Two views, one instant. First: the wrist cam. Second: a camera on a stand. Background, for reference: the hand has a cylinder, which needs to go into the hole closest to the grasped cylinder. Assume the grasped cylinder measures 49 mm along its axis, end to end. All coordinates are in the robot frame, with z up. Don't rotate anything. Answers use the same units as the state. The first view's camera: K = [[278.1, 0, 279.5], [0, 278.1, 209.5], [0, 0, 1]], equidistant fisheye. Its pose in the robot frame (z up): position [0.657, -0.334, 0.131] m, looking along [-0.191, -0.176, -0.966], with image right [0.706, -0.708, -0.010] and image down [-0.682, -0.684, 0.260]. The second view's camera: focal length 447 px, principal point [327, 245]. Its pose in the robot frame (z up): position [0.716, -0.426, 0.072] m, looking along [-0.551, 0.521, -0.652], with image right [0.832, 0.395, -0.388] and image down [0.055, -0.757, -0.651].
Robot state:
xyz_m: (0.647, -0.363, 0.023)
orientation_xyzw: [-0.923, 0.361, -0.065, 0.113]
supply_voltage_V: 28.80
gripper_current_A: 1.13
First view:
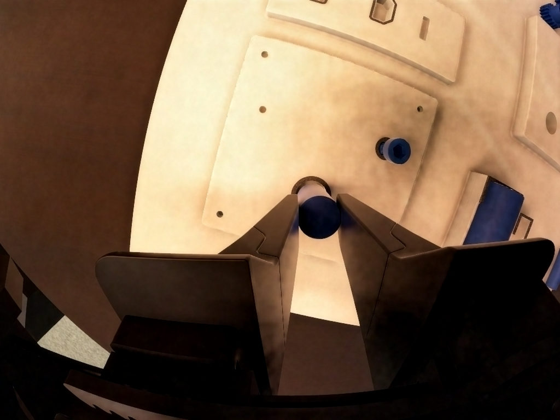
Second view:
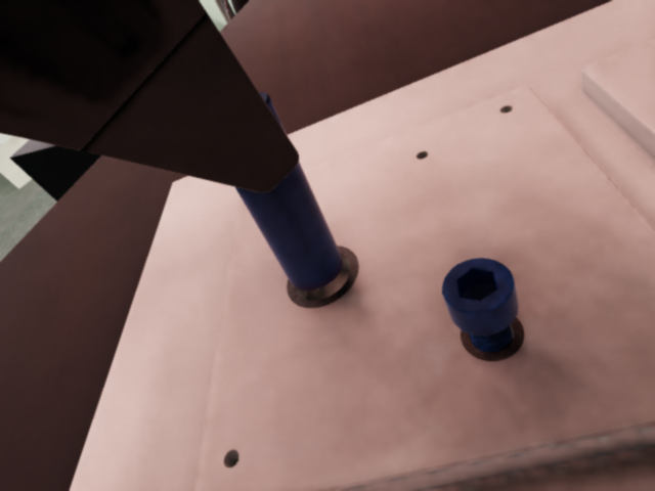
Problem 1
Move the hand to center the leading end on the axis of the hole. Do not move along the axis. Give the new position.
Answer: (0.647, -0.363, 0.023)
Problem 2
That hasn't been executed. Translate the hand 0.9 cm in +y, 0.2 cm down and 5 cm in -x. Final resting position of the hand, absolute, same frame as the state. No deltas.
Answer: (0.597, -0.354, 0.021)
